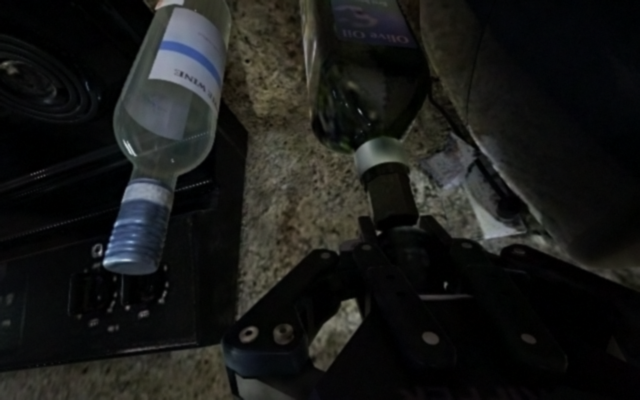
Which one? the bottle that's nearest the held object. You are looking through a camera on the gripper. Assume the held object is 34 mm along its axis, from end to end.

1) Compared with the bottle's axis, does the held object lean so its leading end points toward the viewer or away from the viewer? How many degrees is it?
away, 13 degrees

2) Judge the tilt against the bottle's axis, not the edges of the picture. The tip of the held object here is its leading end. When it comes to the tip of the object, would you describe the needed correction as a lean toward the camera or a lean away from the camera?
Toward

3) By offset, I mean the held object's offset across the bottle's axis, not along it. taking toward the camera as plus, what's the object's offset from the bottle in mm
-2.6 mm

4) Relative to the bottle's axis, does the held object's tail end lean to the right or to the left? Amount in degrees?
left, 1 degree

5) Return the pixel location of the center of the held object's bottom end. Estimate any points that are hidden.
(400, 243)

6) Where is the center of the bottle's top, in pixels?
(396, 223)

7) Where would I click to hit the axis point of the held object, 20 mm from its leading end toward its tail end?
(408, 277)

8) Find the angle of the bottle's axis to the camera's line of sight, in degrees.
66 degrees

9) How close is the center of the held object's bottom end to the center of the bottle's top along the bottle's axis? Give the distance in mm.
11.0 mm

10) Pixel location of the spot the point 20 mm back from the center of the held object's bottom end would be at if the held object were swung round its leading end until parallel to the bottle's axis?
(409, 280)

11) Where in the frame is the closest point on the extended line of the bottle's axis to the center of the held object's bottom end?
(400, 241)

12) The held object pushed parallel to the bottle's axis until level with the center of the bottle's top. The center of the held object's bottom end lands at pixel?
(396, 225)
